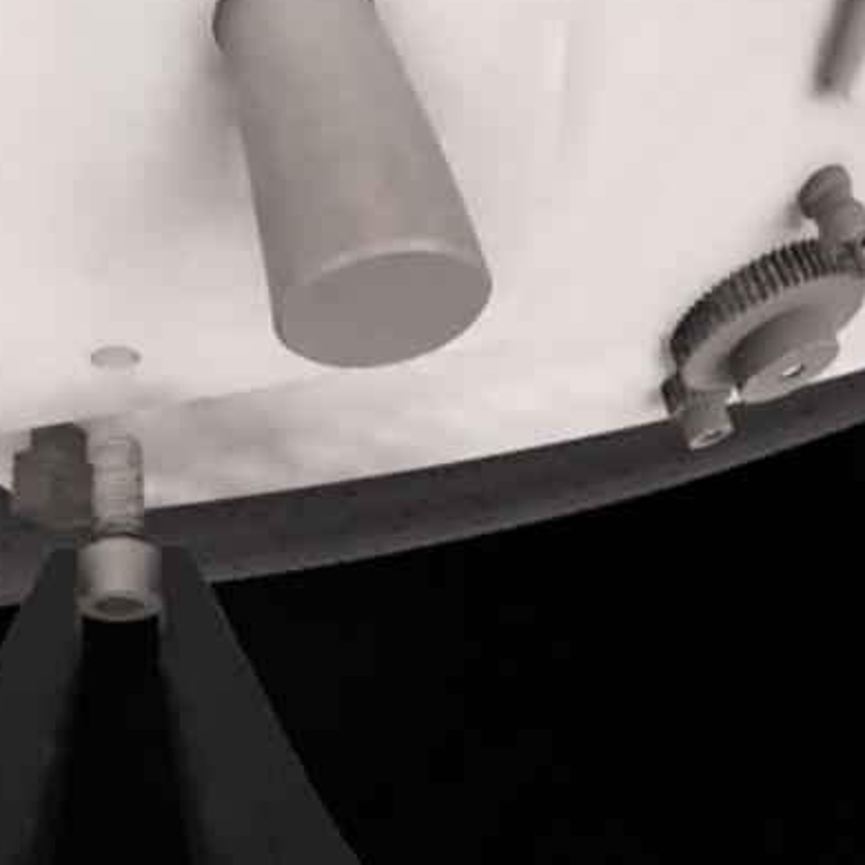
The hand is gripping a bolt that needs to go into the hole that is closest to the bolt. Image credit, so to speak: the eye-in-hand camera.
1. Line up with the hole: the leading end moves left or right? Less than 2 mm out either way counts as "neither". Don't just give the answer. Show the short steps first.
Leading end at (117, 447), hole at (115, 359)
Gap along the axis ≈ 18.0 mm
Pushed straight in, it lands at (116, 353)
Its miss has a component of 1.0 px right
Scale that way ≈ 5.59 px/mm
Offset = 1.0 / 5.59 = 0.2 mm
Answer: neither
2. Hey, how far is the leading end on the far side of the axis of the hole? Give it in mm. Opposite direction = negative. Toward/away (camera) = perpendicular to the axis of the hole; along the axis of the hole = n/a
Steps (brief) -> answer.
Leading end at (117, 447), hole at (115, 359)
Gap along the axis ≈ 18.0 mm
Pushed straight in, it lands at (116, 353)
Its miss has a component of 6.1 px towards the camera
Scale that way ≈ 2.73 px/mm
Offset = 6.1 / 2.73 = 2.2 mm
Answer: -2.2
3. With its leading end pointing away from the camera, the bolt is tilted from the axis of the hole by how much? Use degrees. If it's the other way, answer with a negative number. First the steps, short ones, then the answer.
If it were straight, the bolt would be seen about 68° from end-on
It's seen about 55° from end-on
Its back end leans 68 - 55 = 13° towards the camera, so its leading end points away from the camera
Answer: 13
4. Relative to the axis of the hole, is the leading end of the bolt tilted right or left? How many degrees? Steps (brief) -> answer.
Leading end at (117, 447)
20 mm back along its center line: (119, 556)
If it were straight, that would be at (118, 565)
The difference has a component of 1.0 px right
At about 6.52 px/mm, that's 1.0 / 6.52 = 0.2 mm
Its back end leans asin(0.2 / 20) = 1° that way, so its leading end points left
Answer: Left, 1 deg
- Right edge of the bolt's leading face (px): (142, 447)
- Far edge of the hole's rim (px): (115, 371)
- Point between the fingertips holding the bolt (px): (128, 552)
